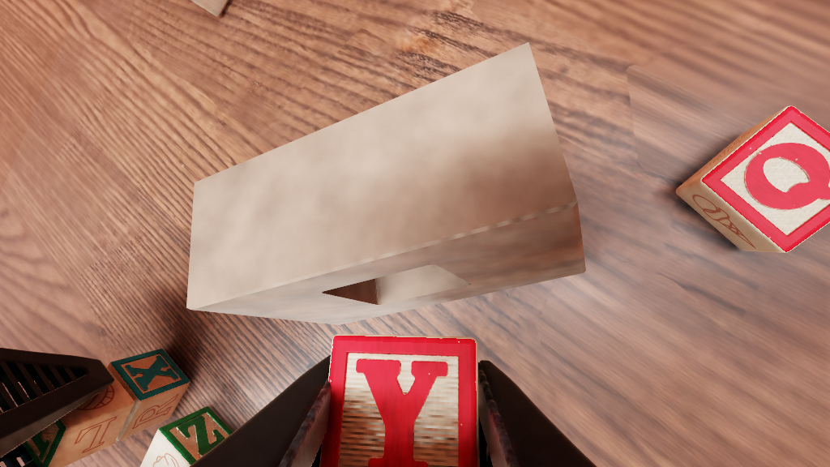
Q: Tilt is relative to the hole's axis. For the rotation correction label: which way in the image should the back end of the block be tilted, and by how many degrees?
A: Right, 10°
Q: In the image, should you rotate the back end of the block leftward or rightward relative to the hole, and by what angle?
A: Rightward, 10°
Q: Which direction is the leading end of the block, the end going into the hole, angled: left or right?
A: right
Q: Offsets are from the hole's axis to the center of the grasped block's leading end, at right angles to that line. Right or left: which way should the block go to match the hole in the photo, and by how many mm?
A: Left, 1.0 mm
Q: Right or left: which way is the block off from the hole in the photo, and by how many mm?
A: Right, 1.0 mm
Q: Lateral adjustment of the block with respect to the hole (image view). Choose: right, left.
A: Left
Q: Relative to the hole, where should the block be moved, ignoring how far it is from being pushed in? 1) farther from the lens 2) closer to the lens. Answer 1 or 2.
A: 1
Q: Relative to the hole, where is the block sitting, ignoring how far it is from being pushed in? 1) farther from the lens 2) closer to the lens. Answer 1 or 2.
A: 2
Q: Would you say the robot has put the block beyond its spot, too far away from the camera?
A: No
